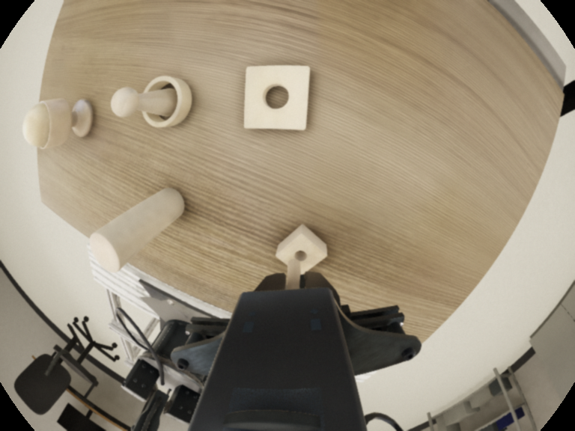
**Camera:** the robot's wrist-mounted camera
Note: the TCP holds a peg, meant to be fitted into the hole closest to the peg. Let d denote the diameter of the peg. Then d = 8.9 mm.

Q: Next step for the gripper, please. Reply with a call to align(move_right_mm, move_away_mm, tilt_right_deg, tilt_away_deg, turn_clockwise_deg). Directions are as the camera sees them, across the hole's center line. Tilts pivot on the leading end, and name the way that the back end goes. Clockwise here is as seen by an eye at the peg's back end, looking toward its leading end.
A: align(4.4, 6.2, -5, 1, 0)
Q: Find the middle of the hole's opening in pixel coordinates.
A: (300, 256)
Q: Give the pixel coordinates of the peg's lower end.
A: (293, 263)
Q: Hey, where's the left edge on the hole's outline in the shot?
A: (294, 255)
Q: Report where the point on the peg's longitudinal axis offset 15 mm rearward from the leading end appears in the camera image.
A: (294, 276)
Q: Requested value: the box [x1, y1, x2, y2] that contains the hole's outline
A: [294, 251, 306, 261]
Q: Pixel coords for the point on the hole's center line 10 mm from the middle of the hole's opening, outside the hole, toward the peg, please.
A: (299, 263)
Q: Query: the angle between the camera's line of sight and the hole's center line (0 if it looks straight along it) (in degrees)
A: 34
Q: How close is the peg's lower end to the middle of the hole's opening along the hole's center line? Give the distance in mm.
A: 19.2 mm
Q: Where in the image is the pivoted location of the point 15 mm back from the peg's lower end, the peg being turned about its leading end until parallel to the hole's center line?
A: (292, 276)
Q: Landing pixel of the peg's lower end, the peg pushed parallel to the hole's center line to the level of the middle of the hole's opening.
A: (295, 249)
